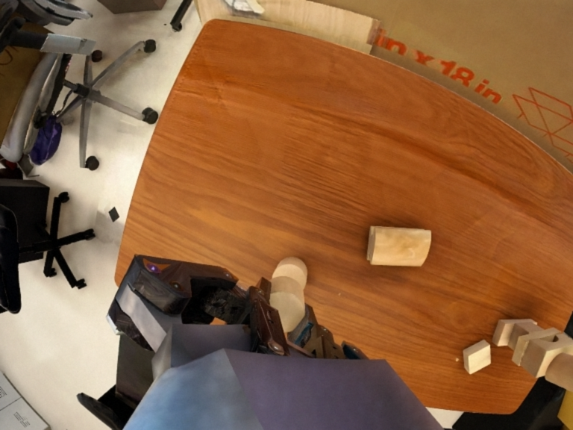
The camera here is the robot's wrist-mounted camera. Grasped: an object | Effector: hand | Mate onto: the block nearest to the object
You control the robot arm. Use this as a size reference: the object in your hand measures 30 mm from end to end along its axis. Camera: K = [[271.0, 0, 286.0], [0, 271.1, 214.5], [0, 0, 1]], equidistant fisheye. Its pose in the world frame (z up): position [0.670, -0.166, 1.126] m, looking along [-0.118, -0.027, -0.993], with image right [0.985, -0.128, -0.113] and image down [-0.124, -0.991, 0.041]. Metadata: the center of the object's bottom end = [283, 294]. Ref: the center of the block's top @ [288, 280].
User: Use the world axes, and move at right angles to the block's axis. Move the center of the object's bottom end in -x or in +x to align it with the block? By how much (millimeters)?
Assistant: +x, 0.4 mm

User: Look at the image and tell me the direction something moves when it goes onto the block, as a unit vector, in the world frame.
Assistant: [0.00, 0.00, -1.00]

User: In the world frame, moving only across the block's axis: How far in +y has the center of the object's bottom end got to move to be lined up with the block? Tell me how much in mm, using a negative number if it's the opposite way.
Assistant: 0.0

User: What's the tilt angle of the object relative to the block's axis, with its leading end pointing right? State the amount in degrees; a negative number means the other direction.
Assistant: -6

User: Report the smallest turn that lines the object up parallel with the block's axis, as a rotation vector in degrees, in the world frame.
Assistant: [-4, -5, 0]

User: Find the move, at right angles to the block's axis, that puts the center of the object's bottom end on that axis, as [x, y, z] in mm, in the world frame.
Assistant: [0.4, 0.0, 0.0]

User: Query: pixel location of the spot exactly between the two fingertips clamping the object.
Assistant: [279, 303]

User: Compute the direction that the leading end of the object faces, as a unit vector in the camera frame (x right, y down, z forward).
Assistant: [0.03, -0.09, 1.00]

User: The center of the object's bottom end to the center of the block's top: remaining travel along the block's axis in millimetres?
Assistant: Unclear at this size: probably 19 to 43 mm. A closer look would settle it.

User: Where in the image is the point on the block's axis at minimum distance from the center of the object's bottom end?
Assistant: [283, 294]

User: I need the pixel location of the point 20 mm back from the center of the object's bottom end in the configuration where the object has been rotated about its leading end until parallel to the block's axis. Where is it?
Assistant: [279, 305]

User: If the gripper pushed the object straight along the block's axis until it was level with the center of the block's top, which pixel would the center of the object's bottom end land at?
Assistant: [288, 280]
